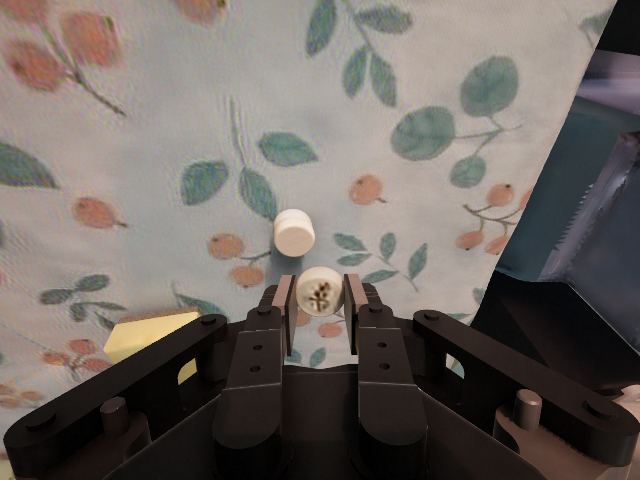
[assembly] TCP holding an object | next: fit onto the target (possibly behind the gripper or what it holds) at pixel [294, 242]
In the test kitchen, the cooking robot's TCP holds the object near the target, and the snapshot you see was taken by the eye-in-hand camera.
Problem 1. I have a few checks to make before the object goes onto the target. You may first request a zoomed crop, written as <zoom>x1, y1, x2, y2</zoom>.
<zoom>260, 210, 400, 350</zoom>
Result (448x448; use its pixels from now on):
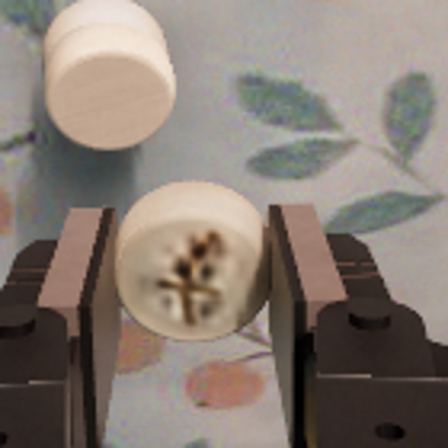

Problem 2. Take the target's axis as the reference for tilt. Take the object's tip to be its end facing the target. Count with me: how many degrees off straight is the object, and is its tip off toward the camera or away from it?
12 degrees, away from the camera.

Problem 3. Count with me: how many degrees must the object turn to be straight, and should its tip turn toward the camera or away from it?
12 degrees, toward the camera.

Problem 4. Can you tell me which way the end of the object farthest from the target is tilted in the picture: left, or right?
Left

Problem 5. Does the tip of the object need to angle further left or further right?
Further left

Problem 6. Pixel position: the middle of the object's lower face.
[193, 244]

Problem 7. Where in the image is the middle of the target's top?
[110, 103]

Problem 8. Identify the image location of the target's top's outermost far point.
[115, 153]

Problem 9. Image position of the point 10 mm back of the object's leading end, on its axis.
[192, 281]

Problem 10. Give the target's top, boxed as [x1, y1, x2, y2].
[45, 50, 173, 152]

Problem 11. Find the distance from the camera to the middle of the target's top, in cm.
19.2 cm

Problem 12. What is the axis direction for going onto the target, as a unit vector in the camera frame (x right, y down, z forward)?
[-0.09, -0.59, 0.80]

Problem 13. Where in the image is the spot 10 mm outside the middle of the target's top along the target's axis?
[111, 137]

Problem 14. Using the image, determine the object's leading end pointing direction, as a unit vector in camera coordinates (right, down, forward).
[0.01, -0.42, 0.91]

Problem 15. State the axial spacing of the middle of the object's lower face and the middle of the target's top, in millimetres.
37.8 mm

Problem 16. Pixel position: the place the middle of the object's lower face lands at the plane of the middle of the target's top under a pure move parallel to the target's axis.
[174, 100]

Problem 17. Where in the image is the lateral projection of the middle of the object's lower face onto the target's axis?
[117, 248]

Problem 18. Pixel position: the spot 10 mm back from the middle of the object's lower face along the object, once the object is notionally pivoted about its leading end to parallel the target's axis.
[199, 291]
